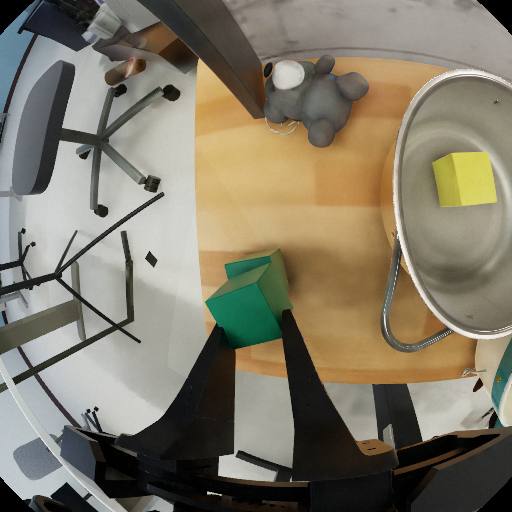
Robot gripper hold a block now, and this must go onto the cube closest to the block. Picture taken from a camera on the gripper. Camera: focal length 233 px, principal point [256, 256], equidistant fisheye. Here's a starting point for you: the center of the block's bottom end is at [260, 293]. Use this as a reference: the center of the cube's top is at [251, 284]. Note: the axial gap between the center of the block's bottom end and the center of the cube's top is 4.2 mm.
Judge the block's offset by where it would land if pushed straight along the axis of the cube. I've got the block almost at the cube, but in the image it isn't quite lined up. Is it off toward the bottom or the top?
bottom
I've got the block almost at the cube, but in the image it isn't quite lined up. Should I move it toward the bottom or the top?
top
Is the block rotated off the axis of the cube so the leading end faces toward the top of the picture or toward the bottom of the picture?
Up
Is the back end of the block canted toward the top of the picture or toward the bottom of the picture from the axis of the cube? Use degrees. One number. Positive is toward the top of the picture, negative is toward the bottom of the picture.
-5
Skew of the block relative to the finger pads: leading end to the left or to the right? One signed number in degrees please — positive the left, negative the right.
-5
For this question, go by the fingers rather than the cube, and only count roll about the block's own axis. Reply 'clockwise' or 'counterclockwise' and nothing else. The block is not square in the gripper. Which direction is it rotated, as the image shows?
counterclockwise
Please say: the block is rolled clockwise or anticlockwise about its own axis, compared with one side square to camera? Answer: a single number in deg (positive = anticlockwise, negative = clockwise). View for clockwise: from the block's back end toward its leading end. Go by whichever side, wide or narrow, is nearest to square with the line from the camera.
-34
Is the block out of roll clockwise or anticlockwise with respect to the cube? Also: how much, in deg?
Anticlockwise, 12°
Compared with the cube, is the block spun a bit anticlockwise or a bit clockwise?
anticlockwise
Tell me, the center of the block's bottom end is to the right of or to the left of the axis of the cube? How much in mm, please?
Right, 7 mm
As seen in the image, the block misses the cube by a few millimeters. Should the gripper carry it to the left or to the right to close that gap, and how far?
To the left, 7 mm
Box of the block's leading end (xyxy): [227, 261, 294, 321]
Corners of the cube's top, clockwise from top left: [223, 264], [269, 255], [280, 305], [235, 309]
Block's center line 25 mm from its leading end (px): [246, 315]
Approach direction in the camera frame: [0.31, -0.18, 0.93]
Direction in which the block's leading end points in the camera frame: [0.28, -0.27, 0.92]
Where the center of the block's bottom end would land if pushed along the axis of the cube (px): [262, 291]
